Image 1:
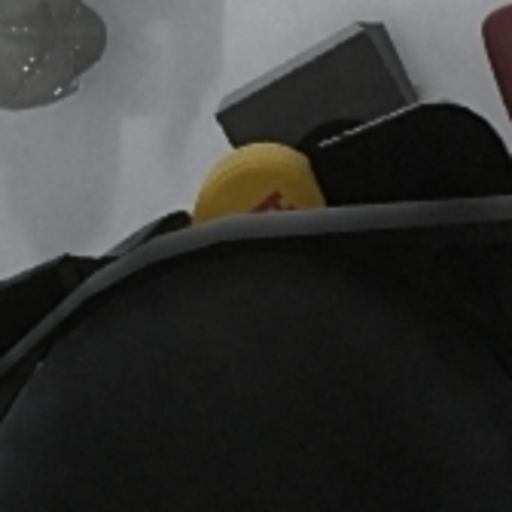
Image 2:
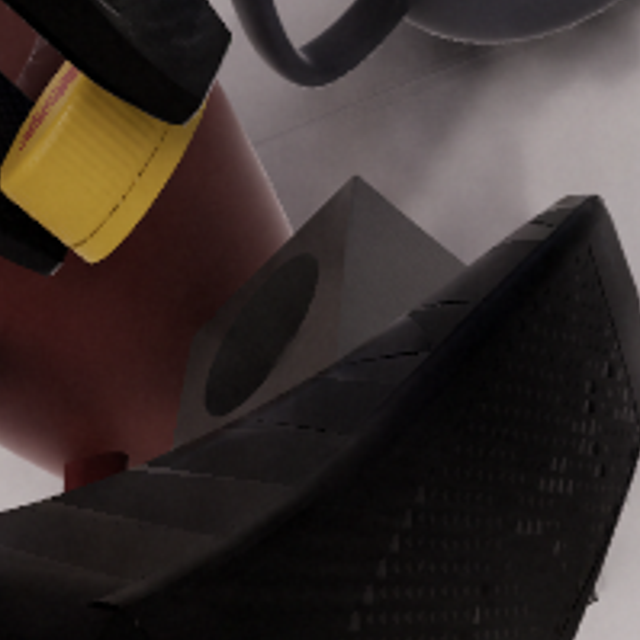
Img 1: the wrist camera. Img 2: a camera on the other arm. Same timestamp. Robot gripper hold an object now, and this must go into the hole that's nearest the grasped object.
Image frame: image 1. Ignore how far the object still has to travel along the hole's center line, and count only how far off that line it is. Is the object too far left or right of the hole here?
left
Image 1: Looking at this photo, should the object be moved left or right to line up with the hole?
It should be moved right.
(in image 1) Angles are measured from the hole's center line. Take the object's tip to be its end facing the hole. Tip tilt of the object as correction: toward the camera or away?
As correction, the tip should be tilted 2.2° toward the camera.
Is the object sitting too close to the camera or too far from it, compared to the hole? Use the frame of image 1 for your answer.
Too close
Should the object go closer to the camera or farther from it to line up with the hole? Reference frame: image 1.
Farther
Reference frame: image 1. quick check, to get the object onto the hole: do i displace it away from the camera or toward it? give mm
away from the camera, 5 mm
